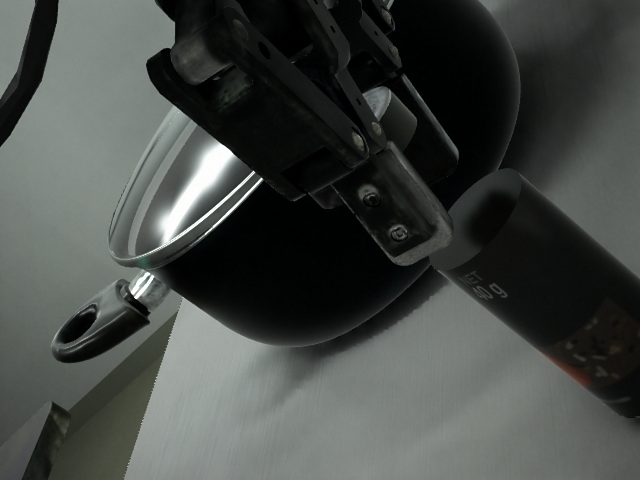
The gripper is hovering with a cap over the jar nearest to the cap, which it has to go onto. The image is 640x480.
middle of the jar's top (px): (473, 218)
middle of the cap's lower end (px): (367, 161)
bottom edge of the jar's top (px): (432, 267)
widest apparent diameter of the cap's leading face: 130 px
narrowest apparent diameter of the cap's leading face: 39 px
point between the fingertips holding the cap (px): (436, 215)
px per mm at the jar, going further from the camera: 1.3
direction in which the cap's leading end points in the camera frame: [0.68, 0.66, 0.32]
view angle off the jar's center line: 65°
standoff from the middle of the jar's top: 37.6 mm
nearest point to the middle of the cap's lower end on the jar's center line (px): (387, 146)

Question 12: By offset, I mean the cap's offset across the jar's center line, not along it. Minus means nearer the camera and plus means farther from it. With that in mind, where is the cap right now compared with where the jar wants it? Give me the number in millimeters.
+6.2 mm

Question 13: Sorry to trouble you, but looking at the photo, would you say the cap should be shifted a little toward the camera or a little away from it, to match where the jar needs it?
toward

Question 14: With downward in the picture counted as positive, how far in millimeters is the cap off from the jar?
+7.4 mm

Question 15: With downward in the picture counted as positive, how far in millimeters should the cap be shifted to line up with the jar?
-7.4 mm

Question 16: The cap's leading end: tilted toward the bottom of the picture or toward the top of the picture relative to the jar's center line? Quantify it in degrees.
6° down

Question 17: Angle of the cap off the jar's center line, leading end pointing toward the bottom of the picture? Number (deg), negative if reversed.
6
